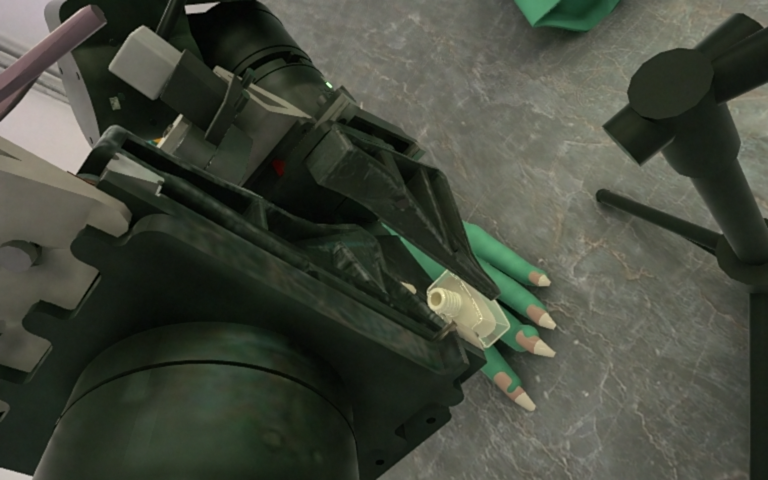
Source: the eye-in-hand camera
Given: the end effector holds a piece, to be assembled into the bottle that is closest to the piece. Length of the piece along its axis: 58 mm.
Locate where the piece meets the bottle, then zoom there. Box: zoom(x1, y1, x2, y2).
zoom(370, 240, 470, 340)
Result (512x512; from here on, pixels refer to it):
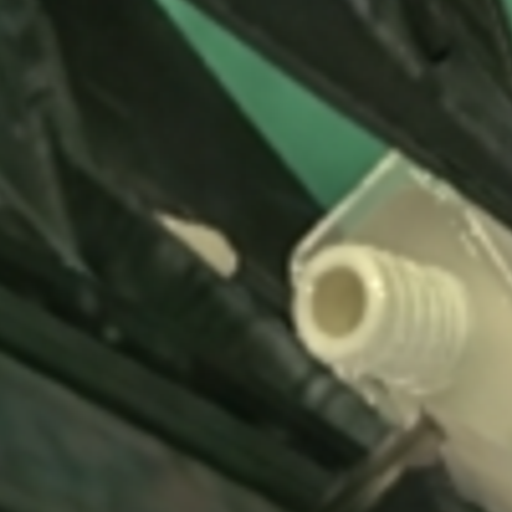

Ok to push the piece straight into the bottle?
Yes. It's lined up and straight, so slide it straight in.

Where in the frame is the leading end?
(227, 262)

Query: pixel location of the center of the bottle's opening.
(336, 301)

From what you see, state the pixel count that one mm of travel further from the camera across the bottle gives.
8.5

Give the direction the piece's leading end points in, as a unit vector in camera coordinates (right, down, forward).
[0.67, 0.30, 0.68]

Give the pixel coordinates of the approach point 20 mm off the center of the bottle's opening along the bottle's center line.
(207, 253)

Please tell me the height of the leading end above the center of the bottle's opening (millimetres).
17.3 mm

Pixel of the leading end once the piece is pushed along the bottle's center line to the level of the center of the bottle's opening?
(338, 303)
